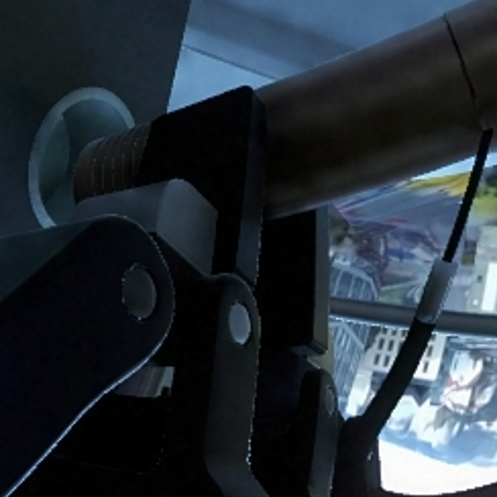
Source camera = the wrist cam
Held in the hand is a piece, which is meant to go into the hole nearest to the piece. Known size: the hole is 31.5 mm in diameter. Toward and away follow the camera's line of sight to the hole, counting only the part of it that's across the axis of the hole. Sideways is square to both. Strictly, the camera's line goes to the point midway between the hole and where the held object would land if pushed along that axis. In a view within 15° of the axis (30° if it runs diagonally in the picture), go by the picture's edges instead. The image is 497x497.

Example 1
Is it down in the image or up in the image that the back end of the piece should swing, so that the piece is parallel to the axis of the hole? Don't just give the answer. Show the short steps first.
Leading end at (113, 198)
50 mm back along its center line: (322, 135)
If it were straight, that would be at (326, 237)
The difference has a component of 101.0 px up in the image
At about 5.45 px/mm, that's 101.0 / 5.45 = 18.5 mm
Its back end leans asin(18.5 / 50) = 22° that way, so its leading end points down in the image
Final answer: Down
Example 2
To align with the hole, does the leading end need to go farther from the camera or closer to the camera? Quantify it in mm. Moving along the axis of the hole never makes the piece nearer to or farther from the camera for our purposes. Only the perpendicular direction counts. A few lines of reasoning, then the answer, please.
Leading end at (113, 198), hole at (89, 167)
Gap along the axis ≈ 5.3 mm
Pushed straight in, it lands at (95, 194)
Its miss has a component of 11.5 px farther from the camera
Scale that way ≈ 2.89 px/mm
Offset = 11.5 / 2.89 = 4.0 mm
Final answer: Closer, 4.0 mm
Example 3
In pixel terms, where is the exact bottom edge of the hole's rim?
(75, 233)
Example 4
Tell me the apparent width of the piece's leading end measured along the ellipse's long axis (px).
120 px
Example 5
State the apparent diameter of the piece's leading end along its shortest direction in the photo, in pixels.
74 px
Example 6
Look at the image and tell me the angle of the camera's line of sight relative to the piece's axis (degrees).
53°
